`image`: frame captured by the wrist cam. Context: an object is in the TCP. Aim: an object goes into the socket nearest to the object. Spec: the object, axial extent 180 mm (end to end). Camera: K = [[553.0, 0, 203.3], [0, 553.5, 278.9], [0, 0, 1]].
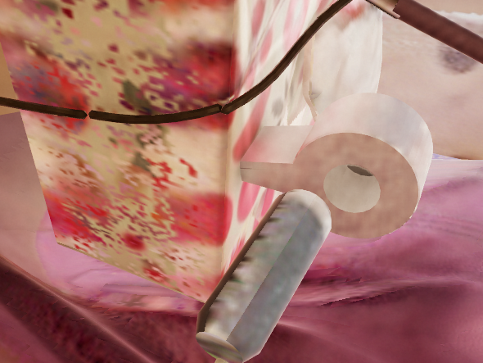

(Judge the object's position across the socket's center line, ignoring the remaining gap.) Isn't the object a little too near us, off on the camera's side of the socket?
Yes

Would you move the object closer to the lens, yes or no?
No

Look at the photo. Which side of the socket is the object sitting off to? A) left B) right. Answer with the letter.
A

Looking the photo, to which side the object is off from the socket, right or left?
Left

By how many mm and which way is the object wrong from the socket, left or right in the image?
11.8 mm left

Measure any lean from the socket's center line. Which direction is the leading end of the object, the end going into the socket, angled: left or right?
right

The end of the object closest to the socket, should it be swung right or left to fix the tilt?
It should be swung left.

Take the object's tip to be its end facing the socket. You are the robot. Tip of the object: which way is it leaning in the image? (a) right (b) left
a

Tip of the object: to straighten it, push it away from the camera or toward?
Away
